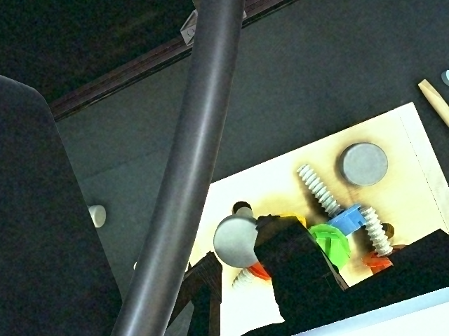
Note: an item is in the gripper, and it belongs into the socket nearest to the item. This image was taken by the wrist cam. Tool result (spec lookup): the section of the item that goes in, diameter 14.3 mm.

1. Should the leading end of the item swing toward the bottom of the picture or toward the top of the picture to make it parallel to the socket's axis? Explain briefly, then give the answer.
Leading end at (244, 215)
50 mm back along its center line: (239, 240)
If it were straight, that would be at (240, 231)
The difference has a component of 10.1 px toward the bottom of the picture
At about 1.59 px/mm, that's 10.1 / 1.59 = 6.4 mm
Its tail end leans asin(6.4 / 50) = 7° that way, so its leading end points toward the top of the picture
Final answer: down
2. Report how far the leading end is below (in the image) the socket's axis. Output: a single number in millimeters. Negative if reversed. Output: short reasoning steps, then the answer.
Leading end at (244, 215), socket at (241, 211)
Gap along the axis ≈ 3.4 mm
Pushed straight in, it lands at (245, 214)
Its miss has a component of 3.4 px toward the bottom of the picture
Scale that way ≈ 1.24 px/mm
Offset = 3.4 / 1.24 = 2.7 mm
Final answer: 2.7
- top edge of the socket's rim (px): (241, 201)
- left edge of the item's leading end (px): (236, 215)
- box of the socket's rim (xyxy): [231, 201, 251, 221]
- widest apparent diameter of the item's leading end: 18 px
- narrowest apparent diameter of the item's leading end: 17 px
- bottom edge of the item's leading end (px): (244, 223)
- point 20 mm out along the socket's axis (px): (240, 216)
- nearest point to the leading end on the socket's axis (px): (241, 211)
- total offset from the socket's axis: 3.8 mm
